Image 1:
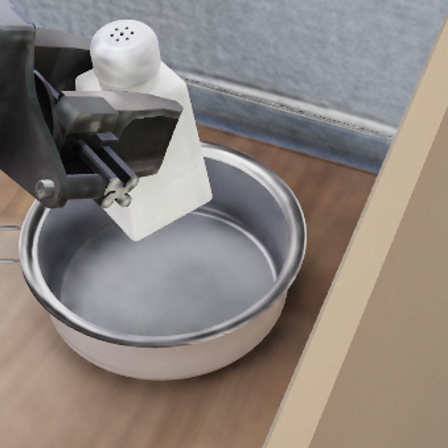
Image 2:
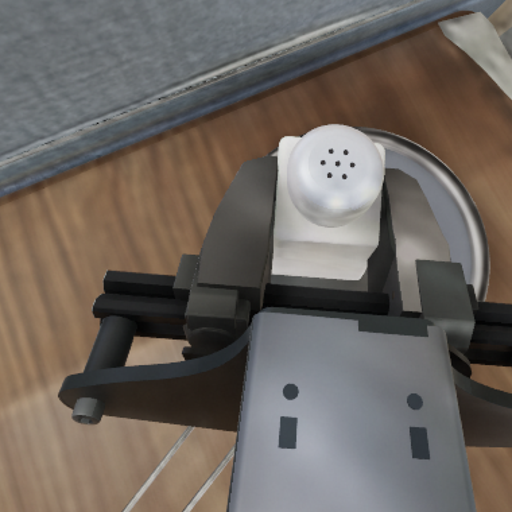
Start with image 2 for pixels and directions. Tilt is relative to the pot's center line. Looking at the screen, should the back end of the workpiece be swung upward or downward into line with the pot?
upward

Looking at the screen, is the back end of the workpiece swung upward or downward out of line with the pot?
downward

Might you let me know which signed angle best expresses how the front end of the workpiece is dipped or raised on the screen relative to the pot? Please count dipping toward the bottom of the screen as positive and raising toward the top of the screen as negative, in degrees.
-3°

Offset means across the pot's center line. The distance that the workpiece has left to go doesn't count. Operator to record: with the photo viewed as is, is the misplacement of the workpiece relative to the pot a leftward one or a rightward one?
Leftward

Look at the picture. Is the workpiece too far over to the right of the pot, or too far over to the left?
left

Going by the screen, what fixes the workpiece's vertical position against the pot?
Bring it lower

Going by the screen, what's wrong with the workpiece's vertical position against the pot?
It's high
